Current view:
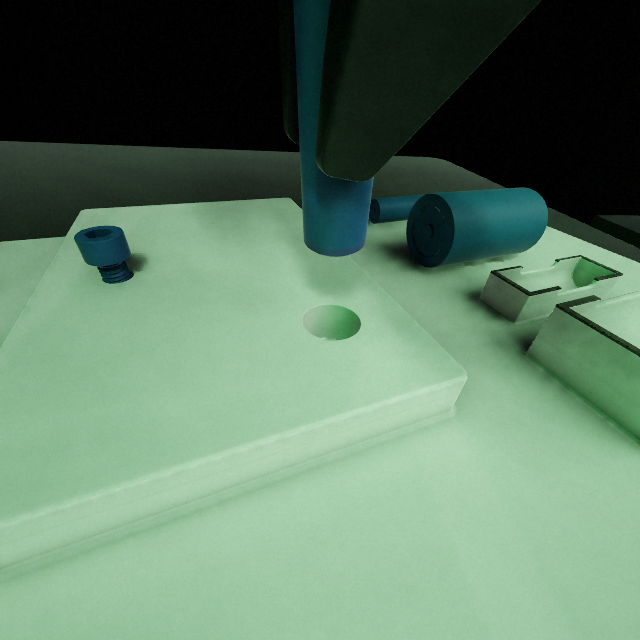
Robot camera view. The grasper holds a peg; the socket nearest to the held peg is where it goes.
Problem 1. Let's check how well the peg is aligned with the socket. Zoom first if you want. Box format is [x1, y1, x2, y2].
[180, 80, 470, 370]
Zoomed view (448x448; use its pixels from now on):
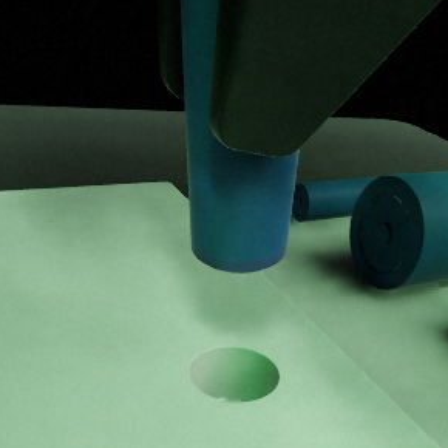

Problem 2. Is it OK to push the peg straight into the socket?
Not yet. Tilt the peg's tail end 8.9° away from the viewer, pivoting on its bottom. Shift the peg 1.2 mm to the right and 5.0 mm toward the viewer. Then push it straight in.
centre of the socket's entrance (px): x=234, y=371
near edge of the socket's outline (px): x=231, y=401
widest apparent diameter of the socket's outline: 89 px
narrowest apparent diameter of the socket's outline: 53 px
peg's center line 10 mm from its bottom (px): x=241, y=189
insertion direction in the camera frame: [-0.05, 0.79, 0.61]
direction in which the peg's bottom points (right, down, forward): [-0.01, 0.69, 0.72]
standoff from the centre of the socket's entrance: 22.4 mm
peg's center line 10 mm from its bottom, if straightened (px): x=244, y=186
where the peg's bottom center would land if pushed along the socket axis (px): x=229, y=355
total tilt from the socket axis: 9.1°
